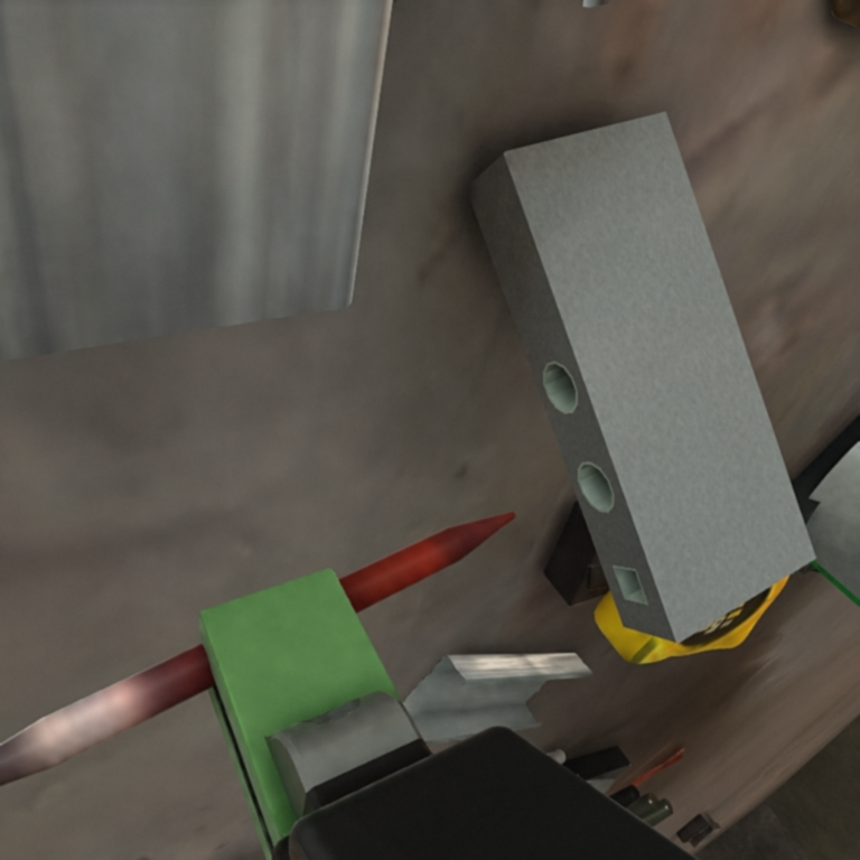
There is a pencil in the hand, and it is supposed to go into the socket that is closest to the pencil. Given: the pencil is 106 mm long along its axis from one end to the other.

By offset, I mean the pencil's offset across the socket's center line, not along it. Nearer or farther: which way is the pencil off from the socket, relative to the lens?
Farther

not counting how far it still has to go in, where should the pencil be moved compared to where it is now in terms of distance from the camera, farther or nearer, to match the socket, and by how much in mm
nearer, 2.4 mm

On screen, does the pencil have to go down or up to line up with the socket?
Down

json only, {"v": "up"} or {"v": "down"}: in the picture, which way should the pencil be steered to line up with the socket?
{"v": "down"}

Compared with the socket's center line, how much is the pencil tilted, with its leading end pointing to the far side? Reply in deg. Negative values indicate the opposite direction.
11.9

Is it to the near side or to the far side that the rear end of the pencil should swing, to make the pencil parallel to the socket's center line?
Far side

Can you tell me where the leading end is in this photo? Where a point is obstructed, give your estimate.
x=514, y=513

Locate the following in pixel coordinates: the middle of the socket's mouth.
x=595, y=487

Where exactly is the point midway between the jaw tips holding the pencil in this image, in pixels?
x=266, y=622

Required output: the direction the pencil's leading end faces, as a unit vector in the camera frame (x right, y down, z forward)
[0.78, -0.29, 0.55]

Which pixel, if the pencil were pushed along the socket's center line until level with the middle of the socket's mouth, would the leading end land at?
x=585, y=480
